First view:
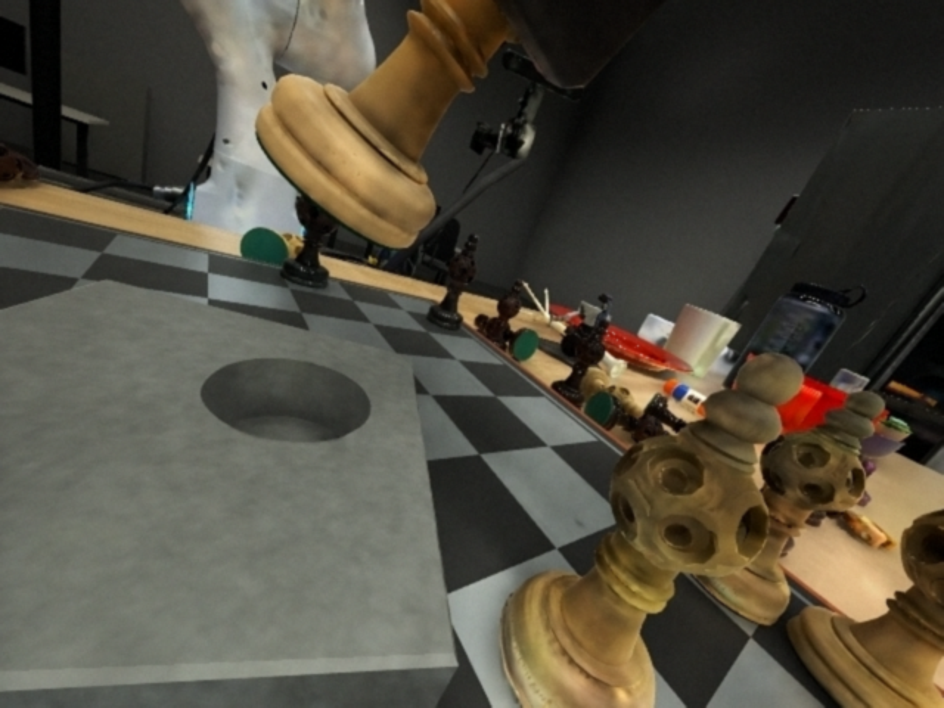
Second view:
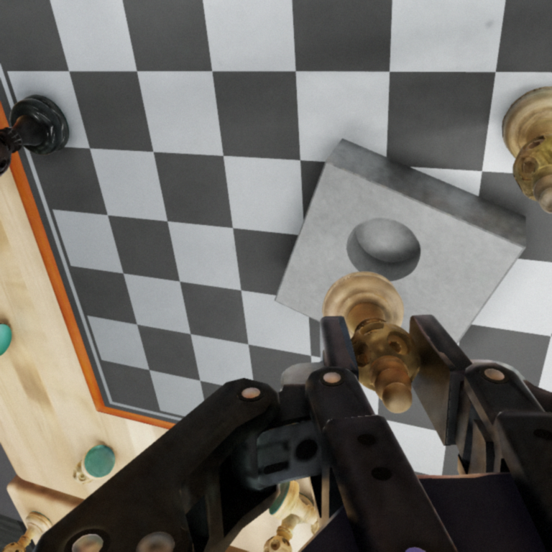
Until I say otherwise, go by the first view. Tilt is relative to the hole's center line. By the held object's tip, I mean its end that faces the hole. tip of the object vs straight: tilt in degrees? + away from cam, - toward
+16°
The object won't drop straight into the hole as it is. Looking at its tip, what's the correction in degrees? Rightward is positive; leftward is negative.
+19°
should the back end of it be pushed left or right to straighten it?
left
